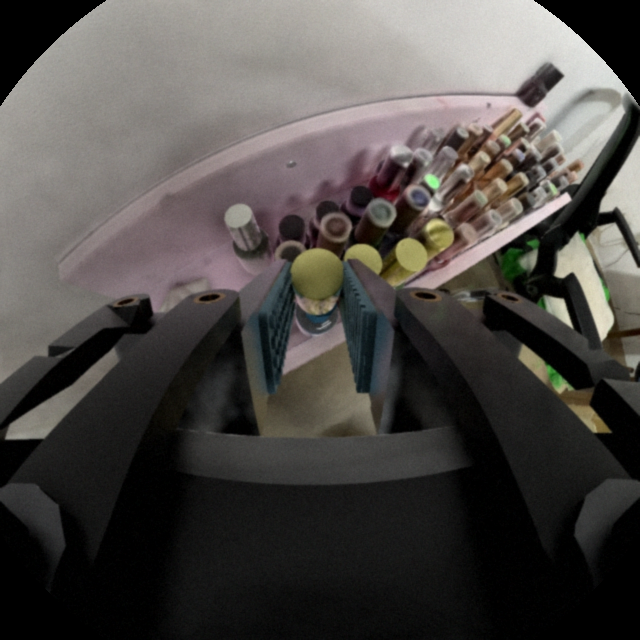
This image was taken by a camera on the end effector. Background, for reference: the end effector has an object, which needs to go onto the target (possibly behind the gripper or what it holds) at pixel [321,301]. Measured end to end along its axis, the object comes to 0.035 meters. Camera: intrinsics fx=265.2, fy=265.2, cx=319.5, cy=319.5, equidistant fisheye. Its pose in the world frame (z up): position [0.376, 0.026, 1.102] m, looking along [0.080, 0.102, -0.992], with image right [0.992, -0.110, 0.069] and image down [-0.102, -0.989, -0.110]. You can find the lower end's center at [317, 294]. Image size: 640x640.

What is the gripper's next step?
Tilt the object's rear end 3° right, pivoting on its lower end. Move the object 0.24 cm right and 0.34 cm toward the bottom of the picture. Then slide it straight on.

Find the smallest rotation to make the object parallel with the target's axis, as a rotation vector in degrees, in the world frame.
[2, 3, 0]

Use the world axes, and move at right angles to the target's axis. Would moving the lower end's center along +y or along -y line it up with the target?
-y

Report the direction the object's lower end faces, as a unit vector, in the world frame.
[0.05, -0.03, -1.00]

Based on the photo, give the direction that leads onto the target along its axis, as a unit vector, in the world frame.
[0.00, 0.00, -1.00]

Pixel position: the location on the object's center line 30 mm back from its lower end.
[317, 276]

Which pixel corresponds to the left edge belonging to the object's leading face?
[296, 294]

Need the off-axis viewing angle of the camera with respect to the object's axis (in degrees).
13°

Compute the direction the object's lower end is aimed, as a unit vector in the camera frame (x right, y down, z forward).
[-0.02, 0.14, 0.99]

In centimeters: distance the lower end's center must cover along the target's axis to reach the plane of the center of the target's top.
Unclear from nearly end-on: roughly 0.00 to 1.20 cm. A look from the side would help.

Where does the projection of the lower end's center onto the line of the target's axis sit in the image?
[321, 301]
